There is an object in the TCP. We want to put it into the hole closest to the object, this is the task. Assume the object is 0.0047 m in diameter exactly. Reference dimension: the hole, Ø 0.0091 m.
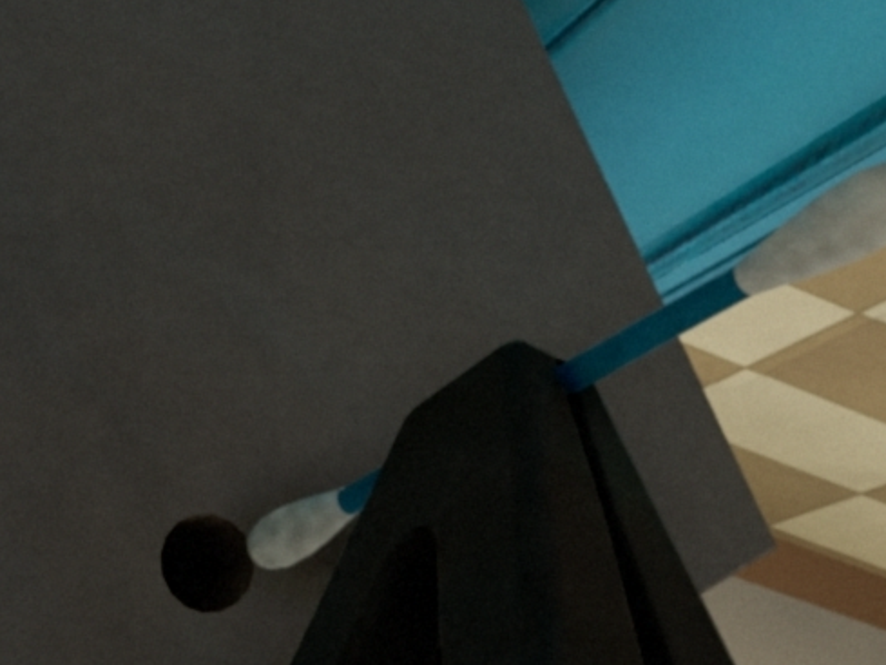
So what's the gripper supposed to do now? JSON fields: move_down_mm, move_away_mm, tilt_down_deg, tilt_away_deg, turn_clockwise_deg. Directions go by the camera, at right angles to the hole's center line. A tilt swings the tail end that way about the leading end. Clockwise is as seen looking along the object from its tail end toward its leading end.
{"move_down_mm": -0.5, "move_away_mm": -0.3, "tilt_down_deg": 6, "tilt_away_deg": -9, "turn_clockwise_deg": 0}
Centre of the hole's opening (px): (207, 563)
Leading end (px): (259, 551)
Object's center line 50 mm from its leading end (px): (632, 343)
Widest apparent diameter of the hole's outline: 101 px
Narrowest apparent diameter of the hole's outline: 91 px
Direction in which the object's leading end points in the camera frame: [-0.55, 0.32, 0.77]
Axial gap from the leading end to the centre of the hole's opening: 10.5 mm
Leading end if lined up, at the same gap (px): (254, 546)
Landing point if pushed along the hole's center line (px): (212, 567)
